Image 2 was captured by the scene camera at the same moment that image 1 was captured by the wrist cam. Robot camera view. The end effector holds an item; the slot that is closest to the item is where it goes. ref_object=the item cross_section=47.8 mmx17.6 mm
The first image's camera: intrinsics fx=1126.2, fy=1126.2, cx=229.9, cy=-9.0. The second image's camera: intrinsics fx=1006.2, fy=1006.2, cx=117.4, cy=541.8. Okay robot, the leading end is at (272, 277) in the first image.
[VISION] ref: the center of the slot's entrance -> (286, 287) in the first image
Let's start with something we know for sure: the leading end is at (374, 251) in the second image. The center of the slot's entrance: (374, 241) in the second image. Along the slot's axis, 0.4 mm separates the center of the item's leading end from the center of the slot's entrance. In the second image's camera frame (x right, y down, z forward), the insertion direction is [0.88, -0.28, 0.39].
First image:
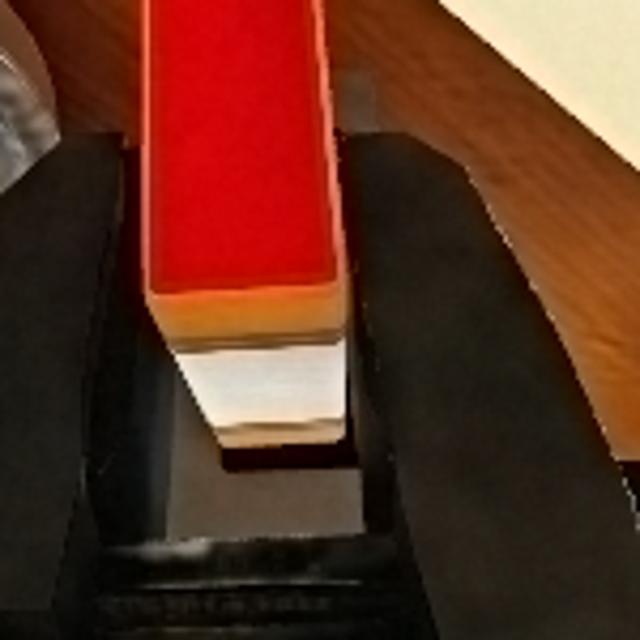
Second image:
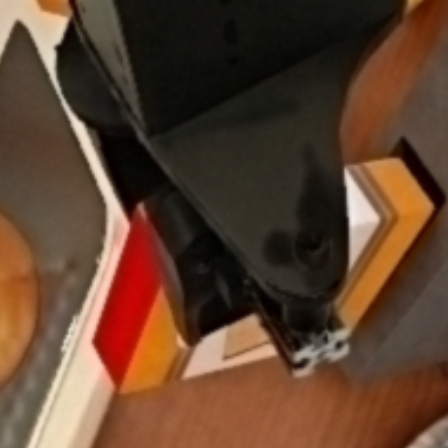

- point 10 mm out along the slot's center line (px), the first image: (283, 267)
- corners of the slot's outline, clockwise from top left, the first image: (215, 134), (343, 127), (370, 467), (220, 472)
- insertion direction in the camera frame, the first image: [0.09, 0.51, 0.86]
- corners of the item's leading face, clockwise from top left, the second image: (400, 154), (439, 208), (351, 337), (320, 288)
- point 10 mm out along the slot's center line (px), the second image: (343, 248)
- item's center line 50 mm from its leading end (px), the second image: (210, 288)
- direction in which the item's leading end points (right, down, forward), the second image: [0.88, -0.28, 0.38]
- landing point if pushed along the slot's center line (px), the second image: (375, 251)
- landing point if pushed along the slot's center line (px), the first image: (272, 278)
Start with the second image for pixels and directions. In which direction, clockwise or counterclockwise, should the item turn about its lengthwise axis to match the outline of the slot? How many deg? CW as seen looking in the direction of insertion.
clockwise, 1°
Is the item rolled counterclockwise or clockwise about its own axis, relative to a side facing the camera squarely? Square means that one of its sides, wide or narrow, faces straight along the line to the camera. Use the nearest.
counterclockwise
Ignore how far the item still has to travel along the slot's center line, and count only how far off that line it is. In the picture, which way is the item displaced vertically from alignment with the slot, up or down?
Down
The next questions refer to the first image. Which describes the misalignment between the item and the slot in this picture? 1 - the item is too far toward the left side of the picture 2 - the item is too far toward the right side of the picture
1
